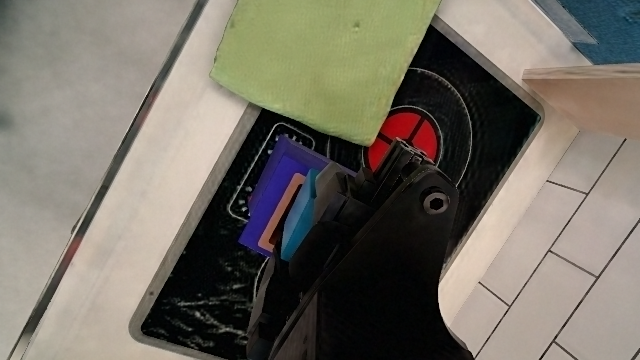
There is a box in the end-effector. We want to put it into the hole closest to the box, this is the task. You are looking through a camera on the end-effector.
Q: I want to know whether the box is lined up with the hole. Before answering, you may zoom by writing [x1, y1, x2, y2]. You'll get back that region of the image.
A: [190, 100, 450, 360]
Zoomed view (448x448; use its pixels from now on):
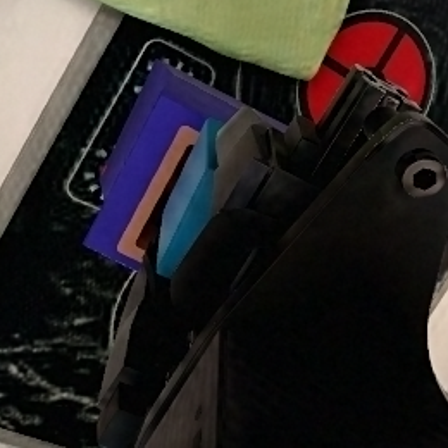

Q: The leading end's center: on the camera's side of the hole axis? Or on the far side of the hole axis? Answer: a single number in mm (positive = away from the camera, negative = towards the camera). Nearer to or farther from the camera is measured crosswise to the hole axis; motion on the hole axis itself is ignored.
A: -13.3

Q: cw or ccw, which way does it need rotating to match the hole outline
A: cw

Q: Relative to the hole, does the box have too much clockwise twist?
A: No.

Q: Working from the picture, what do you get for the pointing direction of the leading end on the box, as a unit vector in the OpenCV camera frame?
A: [-0.03, -0.40, 0.92]

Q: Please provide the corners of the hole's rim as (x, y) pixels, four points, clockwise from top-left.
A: [188, 142], [301, 201], [241, 299], [133, 245]

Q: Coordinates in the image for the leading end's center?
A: [237, 185]

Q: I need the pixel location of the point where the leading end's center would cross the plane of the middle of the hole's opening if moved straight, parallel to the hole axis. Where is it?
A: [237, 179]

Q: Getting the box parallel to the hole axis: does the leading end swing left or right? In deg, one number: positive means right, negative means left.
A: 5

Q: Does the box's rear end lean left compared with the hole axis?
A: No

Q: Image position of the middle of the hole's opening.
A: [216, 223]

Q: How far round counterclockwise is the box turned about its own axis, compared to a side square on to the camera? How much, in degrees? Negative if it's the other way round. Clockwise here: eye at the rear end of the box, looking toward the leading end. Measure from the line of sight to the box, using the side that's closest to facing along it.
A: -30

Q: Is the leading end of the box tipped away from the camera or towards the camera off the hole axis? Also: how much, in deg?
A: 8° towards

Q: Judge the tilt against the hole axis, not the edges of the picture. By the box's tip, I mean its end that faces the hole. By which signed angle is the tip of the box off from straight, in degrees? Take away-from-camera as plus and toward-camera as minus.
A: -8°

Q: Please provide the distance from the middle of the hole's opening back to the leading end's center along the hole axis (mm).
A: 4.9
